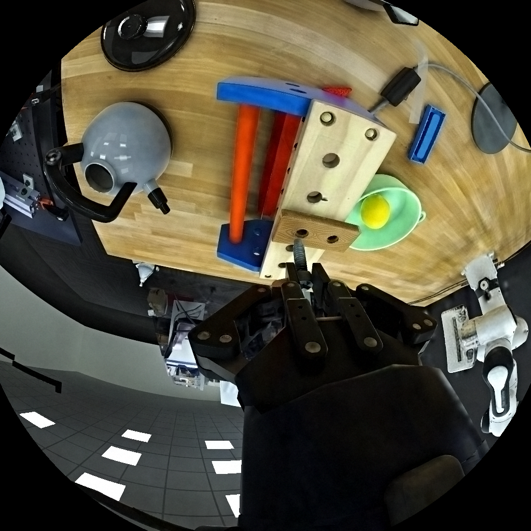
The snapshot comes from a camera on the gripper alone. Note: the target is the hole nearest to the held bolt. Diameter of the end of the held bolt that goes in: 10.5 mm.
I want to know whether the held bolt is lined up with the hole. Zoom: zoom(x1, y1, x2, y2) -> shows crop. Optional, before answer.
zoom(240, 190, 340, 290)
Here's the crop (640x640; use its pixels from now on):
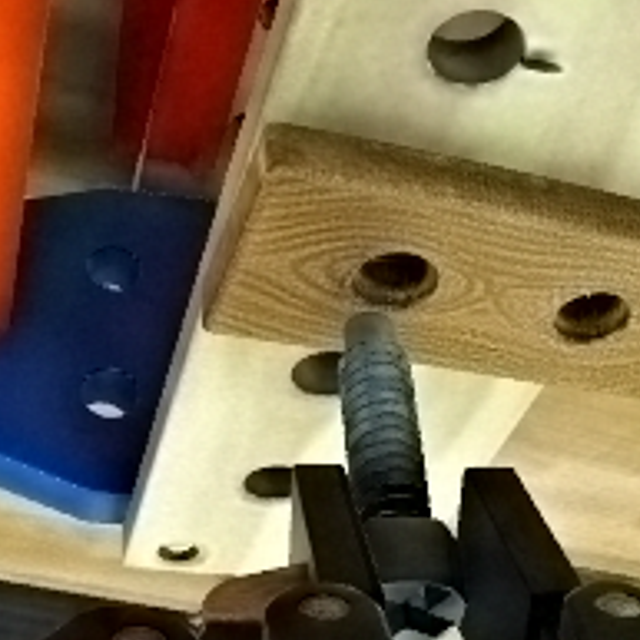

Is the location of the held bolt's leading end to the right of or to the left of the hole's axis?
Left

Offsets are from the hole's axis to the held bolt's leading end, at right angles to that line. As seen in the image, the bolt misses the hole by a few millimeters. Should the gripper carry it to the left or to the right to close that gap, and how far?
To the right, 5.0 mm

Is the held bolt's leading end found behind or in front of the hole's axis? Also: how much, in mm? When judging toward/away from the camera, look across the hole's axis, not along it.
2.0 mm behind

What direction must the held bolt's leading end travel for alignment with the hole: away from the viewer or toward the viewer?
Toward

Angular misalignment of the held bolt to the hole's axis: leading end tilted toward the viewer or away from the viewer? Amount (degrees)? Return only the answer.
6° away

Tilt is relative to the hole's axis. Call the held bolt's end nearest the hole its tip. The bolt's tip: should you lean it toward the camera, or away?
toward
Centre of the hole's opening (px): (394, 282)
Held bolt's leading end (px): (368, 328)
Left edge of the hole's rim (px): (353, 287)
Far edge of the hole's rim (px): (397, 308)
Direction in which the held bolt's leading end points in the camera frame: [0.01, -0.80, 0.60]
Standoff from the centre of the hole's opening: 6.9 mm
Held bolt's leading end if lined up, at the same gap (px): (399, 316)
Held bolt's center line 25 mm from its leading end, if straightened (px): (383, 464)
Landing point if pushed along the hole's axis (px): (364, 294)
